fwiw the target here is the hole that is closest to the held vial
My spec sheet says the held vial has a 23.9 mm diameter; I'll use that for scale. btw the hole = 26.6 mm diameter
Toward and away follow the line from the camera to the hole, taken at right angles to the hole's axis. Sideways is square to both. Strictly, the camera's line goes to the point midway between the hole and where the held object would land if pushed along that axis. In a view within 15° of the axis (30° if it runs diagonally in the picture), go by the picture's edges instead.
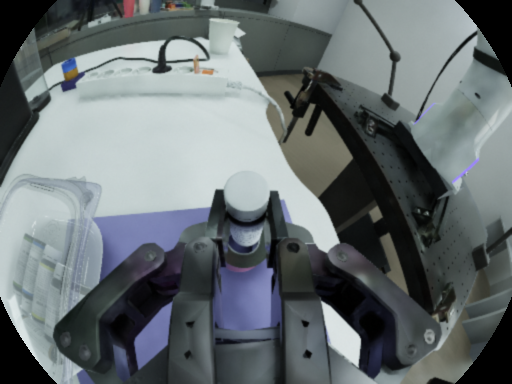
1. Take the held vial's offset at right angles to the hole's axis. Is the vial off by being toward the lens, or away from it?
Away from the lens, 3.3 mm.

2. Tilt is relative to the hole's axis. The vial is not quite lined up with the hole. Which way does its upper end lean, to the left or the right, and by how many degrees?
To the left, 6.6°

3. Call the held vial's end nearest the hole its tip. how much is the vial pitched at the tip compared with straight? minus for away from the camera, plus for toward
-10.7°

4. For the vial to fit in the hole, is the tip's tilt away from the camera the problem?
Yes

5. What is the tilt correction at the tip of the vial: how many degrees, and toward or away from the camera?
10.7° toward the camera
